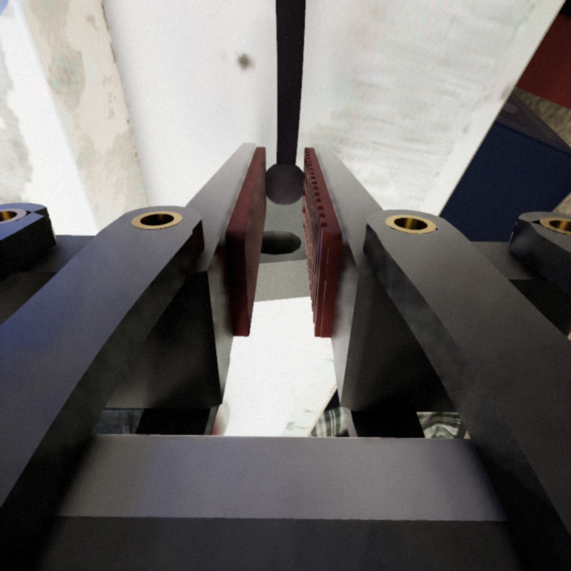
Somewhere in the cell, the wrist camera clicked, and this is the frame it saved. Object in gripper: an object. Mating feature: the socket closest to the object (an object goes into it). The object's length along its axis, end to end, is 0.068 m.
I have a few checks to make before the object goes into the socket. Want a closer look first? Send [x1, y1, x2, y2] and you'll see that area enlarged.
[130, 20, 430, 320]
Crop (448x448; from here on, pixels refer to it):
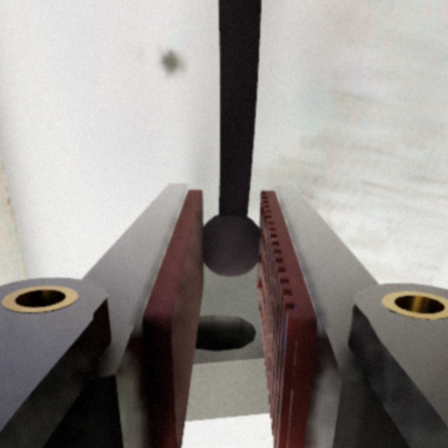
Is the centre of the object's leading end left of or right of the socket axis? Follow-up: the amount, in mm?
3.4 mm right
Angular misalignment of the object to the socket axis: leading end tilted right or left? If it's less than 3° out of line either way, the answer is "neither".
neither
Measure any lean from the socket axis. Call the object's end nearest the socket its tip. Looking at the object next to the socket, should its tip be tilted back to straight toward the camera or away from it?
Its tip should be tilted back away from the camera.
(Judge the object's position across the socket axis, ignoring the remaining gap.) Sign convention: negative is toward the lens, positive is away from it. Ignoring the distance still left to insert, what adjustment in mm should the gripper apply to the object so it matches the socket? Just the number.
-3.1
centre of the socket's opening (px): (216, 332)
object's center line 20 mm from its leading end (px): (231, 185)
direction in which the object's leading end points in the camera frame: [-0.01, 0.80, 0.60]
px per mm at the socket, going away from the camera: 2.4
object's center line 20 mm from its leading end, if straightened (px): (231, 188)
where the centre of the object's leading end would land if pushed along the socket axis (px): (230, 324)
